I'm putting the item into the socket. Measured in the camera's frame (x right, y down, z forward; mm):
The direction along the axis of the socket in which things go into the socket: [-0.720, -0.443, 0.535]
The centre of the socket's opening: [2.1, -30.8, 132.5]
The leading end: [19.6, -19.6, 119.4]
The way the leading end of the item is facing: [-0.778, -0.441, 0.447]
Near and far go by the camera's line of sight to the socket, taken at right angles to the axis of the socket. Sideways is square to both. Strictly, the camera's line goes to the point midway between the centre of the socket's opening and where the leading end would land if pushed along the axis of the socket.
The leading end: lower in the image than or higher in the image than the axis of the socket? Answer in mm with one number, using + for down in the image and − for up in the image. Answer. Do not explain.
0.3
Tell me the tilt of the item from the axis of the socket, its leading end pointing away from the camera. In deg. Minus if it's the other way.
-6
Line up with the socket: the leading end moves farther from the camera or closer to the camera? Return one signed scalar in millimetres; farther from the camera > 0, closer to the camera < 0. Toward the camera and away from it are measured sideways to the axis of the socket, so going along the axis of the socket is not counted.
0.1
